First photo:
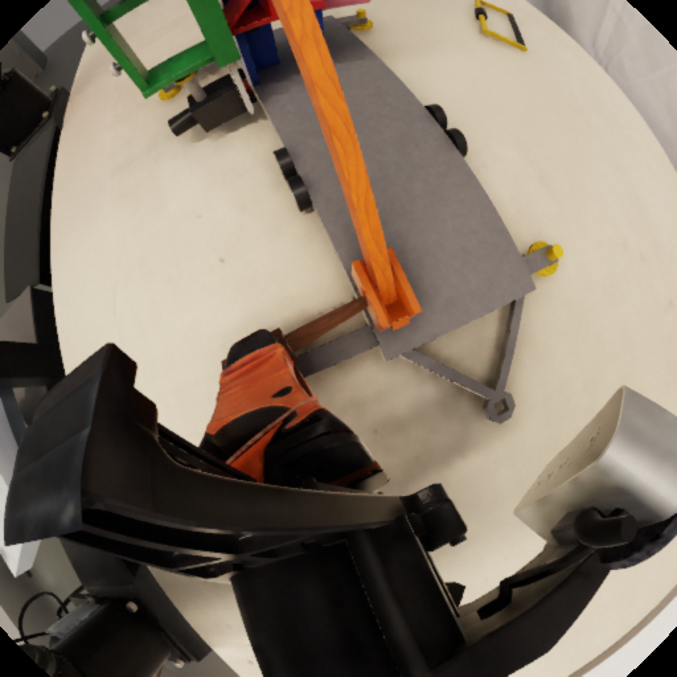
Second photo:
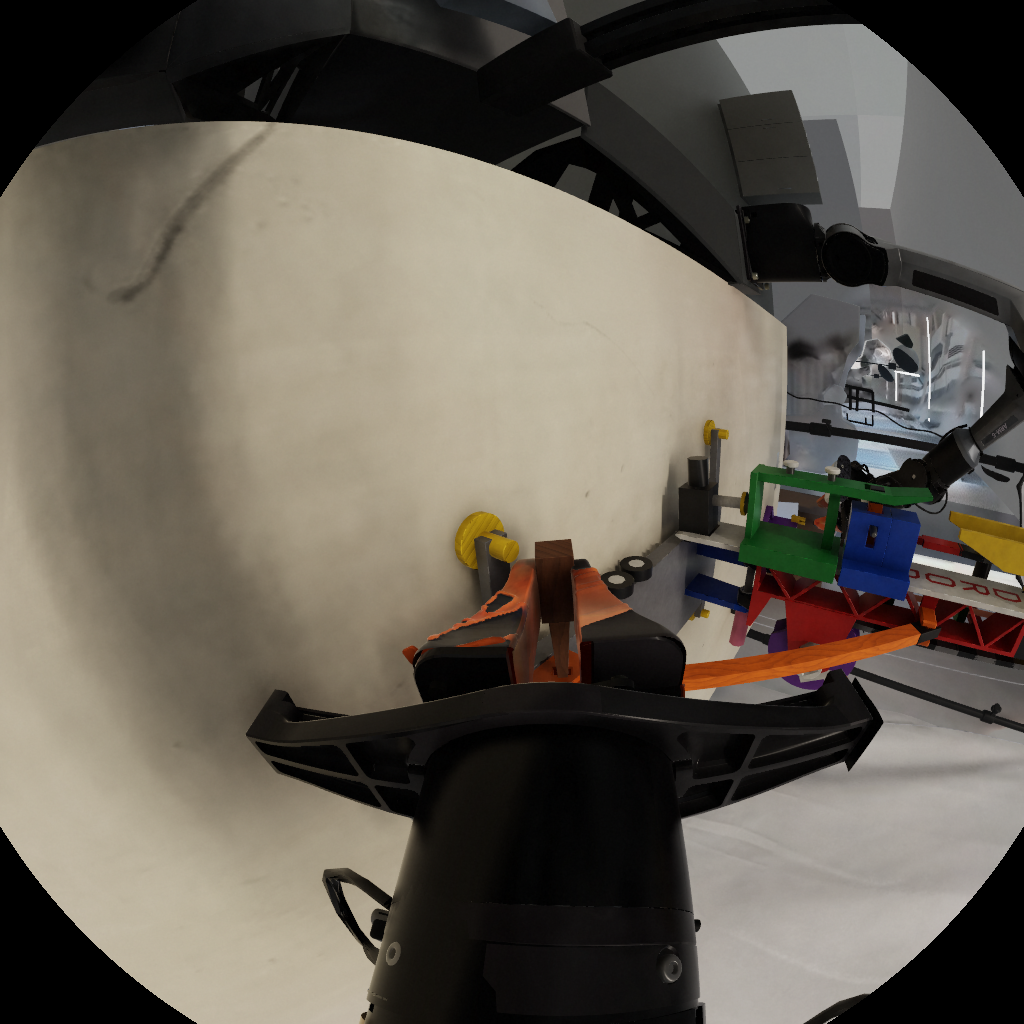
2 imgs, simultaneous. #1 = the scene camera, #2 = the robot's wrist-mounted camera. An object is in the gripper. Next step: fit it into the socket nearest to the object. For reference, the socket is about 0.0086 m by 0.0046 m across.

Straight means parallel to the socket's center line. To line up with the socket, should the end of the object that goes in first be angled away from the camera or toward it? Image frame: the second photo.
toward
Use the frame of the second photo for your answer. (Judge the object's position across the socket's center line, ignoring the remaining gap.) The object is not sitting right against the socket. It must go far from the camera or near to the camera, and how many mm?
Far from the camera, by 4.1 mm.
